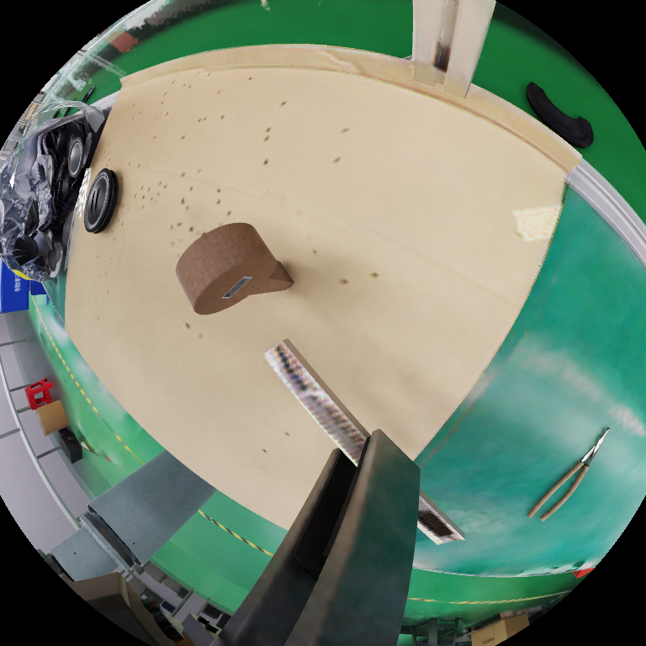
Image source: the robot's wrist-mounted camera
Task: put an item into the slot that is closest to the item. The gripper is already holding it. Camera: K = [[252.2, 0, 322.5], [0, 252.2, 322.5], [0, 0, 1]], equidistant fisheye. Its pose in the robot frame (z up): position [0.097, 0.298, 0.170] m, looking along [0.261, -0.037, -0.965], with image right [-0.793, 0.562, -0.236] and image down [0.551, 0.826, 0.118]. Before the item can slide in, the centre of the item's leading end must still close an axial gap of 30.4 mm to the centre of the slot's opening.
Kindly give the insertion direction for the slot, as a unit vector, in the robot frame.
[0.00, -1.00, 0.00]

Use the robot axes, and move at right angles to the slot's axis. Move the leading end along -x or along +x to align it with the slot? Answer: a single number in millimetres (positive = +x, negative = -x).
2.3

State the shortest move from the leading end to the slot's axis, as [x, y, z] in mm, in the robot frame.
[2.3, 0.0, -3.8]

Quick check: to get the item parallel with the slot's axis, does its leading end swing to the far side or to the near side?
near side

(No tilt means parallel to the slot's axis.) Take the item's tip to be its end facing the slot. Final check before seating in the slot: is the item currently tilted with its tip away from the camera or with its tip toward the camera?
It is tilted with its tip 4° away from the camera.

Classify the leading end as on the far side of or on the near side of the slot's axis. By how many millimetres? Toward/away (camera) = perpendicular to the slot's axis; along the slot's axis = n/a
near side, 4.4 mm

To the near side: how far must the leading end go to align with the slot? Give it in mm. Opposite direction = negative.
-4.4

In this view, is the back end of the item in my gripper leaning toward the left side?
No

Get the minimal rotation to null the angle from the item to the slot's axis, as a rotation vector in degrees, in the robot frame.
[-2, 0, -6]

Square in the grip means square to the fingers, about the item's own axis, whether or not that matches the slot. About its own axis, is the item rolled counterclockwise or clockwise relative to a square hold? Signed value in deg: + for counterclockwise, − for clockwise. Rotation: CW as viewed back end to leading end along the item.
-6

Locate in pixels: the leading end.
(273, 344)

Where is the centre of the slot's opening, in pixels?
(236, 287)

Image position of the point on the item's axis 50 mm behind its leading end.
(351, 438)

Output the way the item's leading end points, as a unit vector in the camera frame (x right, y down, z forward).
[-0.63, -0.77, 0.09]

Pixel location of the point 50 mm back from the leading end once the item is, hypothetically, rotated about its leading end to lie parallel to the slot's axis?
(342, 441)

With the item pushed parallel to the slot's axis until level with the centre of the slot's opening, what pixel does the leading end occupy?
(235, 284)
